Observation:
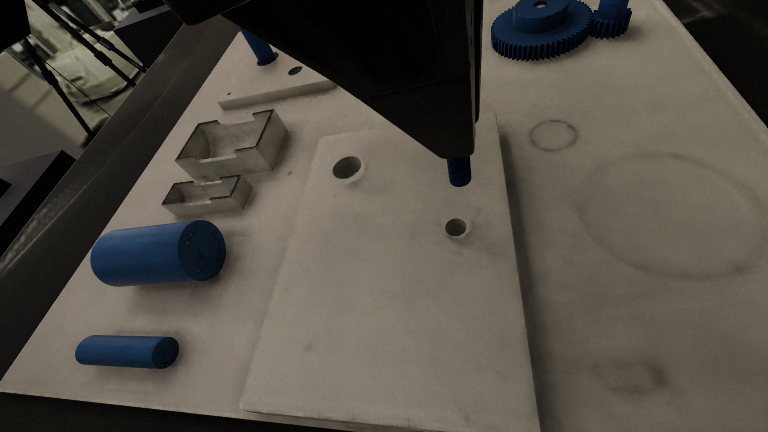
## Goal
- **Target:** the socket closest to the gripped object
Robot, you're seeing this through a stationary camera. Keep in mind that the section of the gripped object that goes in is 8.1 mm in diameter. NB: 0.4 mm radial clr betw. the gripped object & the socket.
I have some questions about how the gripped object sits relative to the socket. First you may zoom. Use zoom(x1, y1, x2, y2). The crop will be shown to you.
zoom(390, 120, 520, 250)
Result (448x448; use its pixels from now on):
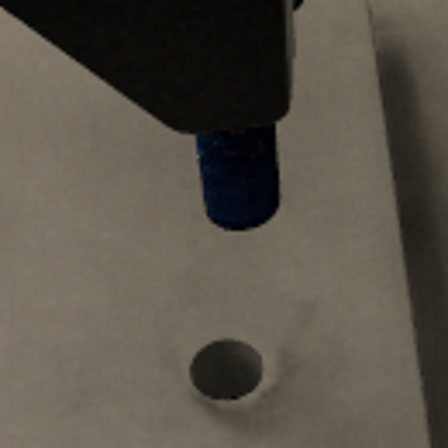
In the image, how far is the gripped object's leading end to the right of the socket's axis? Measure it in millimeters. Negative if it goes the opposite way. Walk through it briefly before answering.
Bottom at [242, 205], socket at [226, 368]
Gap along the axis ≈ 25.6 mm
Pushed straight in, it lands at [260, 336]
Its miss has a component of 38.6 px right
Scale that way ≈ 8.07 px/mm
Offset = 38.6 / 8.07 = 4.8 mm
Answer: 4.8
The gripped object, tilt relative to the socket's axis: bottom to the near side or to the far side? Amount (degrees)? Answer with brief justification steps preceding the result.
If it were straight, the gripped object would be seen about 41° from end-on
It's seen about 44° from end-on
Its top leans 44 - 41 = 3° to the far side, so its bottom points to the near side
Answer: Near side, 3°
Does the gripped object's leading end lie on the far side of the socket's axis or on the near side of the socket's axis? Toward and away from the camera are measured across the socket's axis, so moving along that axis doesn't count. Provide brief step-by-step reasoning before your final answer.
Bottom at [242, 205], socket at [226, 368]
Gap along the axis ≈ 25.6 mm
Pushed straight in, it lands at [260, 336]
Its miss has a component of 27.4 px to the far side
Scale that way ≈ 6.53 px/mm
Offset = 27.4 / 6.53 = 4.2 mm
Answer: Far side
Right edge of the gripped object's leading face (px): [281, 199]
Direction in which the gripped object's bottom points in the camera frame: [0.25, 0.62, 0.75]
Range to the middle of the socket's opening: 14.8 cm
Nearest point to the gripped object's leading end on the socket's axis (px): [203, 241]
